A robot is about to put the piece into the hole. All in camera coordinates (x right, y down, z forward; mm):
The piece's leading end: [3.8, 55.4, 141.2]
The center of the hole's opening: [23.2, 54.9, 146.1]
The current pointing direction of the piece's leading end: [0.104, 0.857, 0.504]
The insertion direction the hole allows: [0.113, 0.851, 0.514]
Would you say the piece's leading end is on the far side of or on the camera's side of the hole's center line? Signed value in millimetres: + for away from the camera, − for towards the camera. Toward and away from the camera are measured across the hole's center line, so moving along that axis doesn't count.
-4
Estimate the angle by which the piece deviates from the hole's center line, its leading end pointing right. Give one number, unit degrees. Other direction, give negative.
-1
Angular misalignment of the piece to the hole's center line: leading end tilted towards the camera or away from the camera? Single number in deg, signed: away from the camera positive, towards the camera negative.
-1
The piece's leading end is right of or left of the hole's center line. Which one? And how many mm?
left, 19 mm
